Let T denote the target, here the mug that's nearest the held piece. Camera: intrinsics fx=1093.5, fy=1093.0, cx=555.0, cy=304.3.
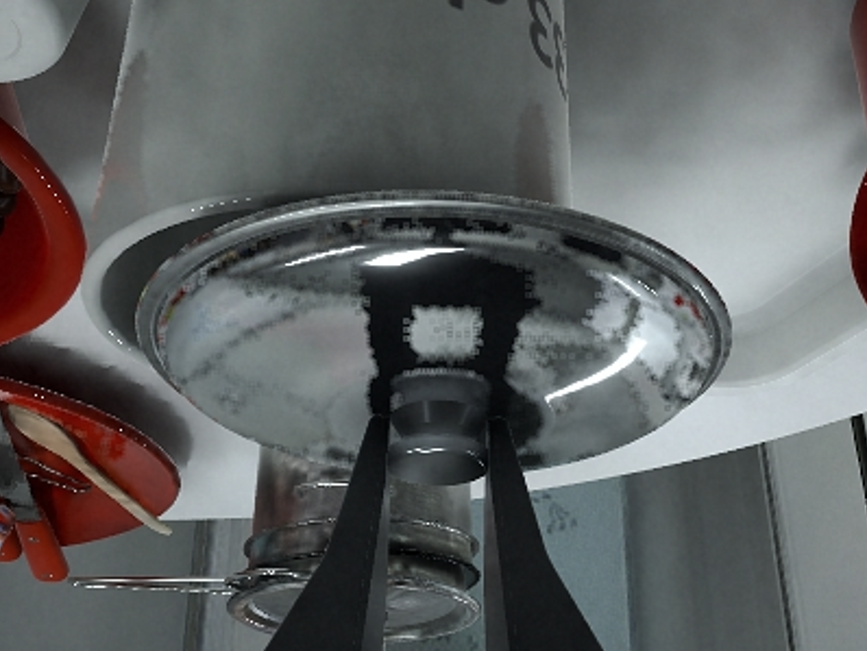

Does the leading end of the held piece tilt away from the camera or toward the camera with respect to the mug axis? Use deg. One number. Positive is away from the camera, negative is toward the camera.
1.2
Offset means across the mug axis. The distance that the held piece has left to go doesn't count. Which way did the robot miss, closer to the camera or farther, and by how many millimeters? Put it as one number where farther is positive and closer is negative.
-4.8 mm
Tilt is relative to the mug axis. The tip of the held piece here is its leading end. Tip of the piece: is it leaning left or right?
Right.
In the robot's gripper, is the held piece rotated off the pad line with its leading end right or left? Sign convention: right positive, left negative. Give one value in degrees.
0.8
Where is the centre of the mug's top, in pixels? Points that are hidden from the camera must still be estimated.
(340, 328)
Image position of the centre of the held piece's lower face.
(441, 350)
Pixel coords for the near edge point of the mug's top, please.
(331, 197)
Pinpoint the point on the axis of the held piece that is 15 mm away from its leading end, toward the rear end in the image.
(438, 436)
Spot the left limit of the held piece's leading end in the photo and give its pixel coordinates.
(142, 337)
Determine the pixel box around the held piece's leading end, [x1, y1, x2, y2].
[138, 185, 729, 453]
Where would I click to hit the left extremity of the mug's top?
(88, 324)
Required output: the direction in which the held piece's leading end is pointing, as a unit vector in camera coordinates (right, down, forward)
[-0.02, -0.88, 0.48]
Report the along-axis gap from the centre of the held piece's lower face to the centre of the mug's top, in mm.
6.1
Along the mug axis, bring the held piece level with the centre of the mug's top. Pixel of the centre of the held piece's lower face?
(441, 317)
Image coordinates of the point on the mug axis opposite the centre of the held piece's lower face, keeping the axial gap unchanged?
(339, 361)
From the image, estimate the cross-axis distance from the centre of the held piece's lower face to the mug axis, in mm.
17.4
